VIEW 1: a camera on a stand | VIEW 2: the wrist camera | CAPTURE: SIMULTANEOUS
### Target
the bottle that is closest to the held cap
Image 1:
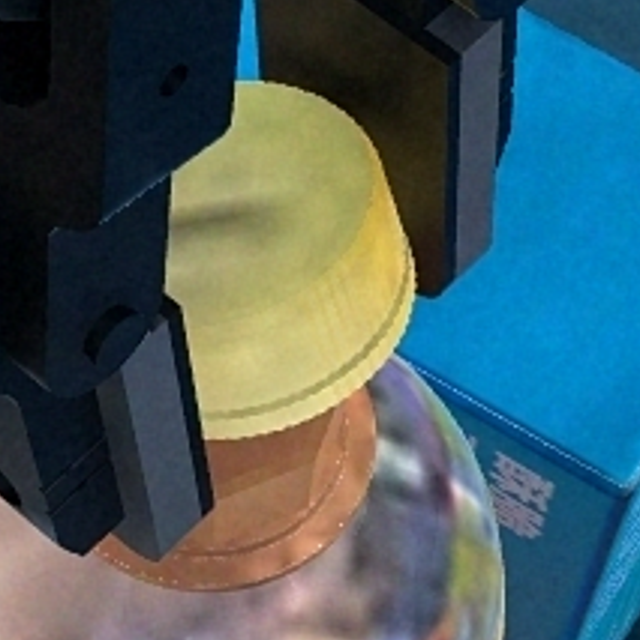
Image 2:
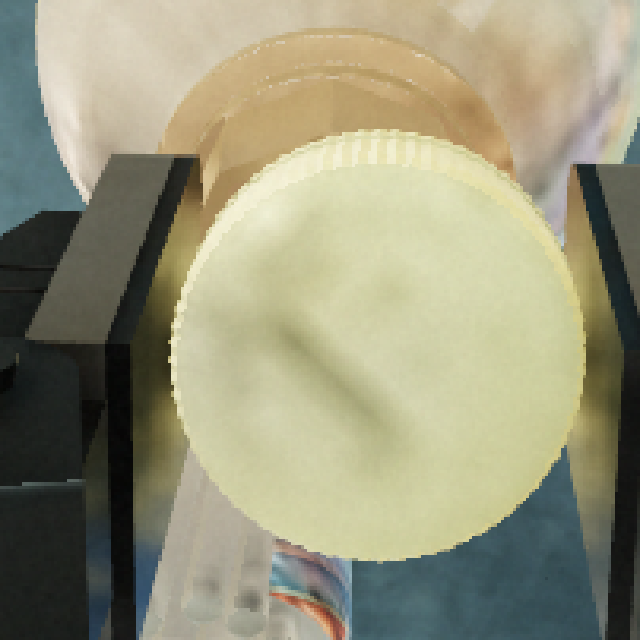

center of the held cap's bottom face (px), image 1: (245,305)
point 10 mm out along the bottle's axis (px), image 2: (329,337)
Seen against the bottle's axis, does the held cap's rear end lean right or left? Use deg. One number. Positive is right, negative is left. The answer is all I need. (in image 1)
-16
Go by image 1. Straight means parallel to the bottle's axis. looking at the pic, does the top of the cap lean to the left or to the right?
left
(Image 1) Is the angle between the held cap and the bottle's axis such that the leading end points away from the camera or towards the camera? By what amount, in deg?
towards, 12°
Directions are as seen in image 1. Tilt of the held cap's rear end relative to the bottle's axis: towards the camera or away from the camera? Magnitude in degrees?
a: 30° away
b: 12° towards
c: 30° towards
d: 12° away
d
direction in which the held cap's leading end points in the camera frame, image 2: [-0.04, -0.07, 1.00]
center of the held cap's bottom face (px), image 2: (381,322)
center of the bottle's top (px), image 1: (211,373)
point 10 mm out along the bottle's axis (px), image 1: (214,321)
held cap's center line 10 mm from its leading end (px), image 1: (220,228)
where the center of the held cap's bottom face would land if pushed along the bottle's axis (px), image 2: (380,271)
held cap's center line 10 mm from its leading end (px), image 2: (381,351)
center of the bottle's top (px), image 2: (331,271)
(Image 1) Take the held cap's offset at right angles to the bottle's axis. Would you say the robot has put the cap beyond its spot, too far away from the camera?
Yes
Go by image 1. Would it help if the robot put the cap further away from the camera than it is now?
No
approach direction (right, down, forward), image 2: [-0.05, -0.40, 0.91]
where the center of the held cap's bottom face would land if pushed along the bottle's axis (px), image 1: (241,346)
